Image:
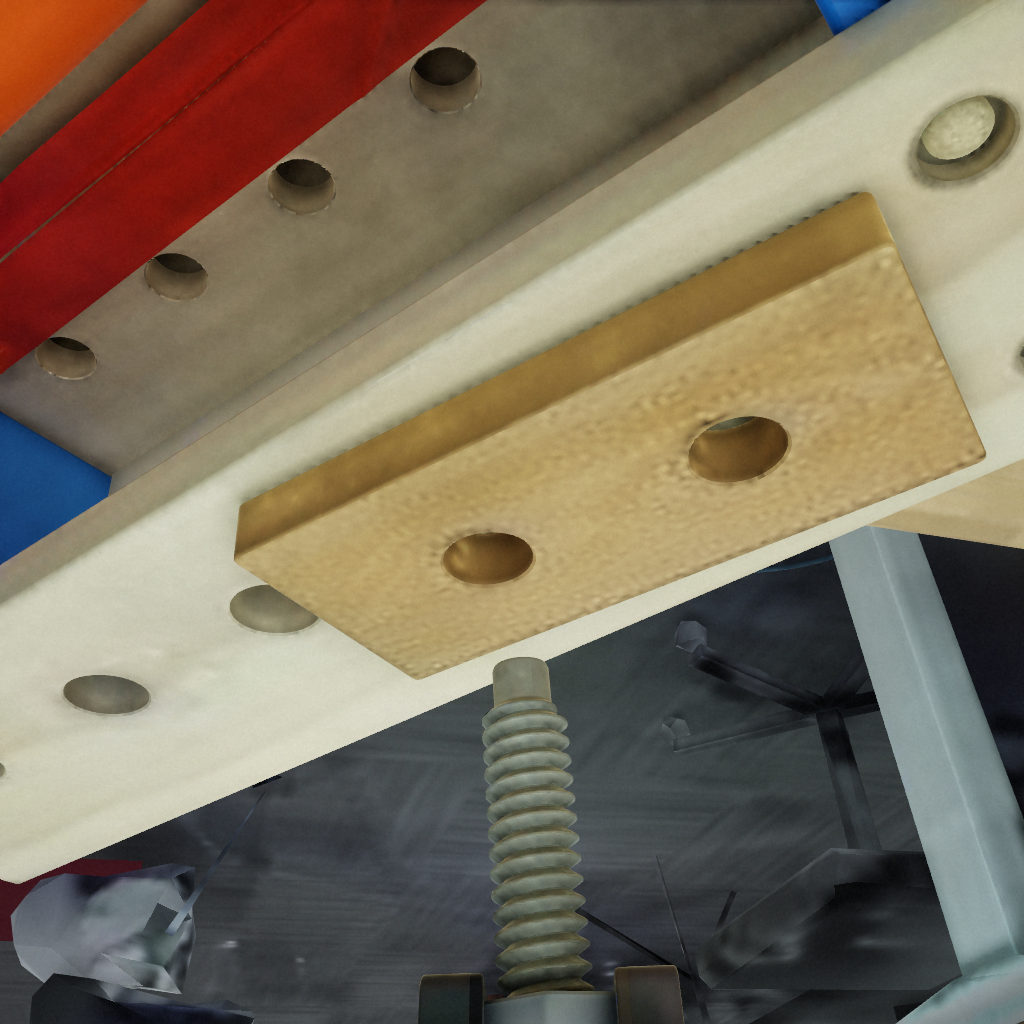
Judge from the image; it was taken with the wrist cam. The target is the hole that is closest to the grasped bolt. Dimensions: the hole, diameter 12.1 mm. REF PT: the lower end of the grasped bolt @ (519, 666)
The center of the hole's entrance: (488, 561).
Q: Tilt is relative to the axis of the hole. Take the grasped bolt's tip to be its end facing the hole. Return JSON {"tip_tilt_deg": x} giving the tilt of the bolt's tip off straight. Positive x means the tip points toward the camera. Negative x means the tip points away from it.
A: {"tip_tilt_deg": 5.9}
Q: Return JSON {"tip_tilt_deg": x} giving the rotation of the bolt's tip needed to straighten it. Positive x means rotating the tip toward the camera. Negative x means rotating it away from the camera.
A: {"tip_tilt_deg": -5.9}
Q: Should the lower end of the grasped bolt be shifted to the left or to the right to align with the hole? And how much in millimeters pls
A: 3.1 mm left
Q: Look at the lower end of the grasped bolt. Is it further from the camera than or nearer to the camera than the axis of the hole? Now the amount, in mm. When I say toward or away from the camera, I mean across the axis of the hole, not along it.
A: 5.9 mm further
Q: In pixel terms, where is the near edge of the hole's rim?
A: (485, 533)
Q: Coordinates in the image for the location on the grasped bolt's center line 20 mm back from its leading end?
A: (531, 817)
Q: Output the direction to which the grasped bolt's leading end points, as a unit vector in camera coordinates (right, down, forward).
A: [-0.07, -0.85, 0.53]
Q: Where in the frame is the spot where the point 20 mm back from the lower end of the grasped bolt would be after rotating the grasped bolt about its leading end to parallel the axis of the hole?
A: (532, 811)
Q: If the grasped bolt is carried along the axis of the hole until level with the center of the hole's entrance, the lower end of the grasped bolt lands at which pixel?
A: (512, 583)
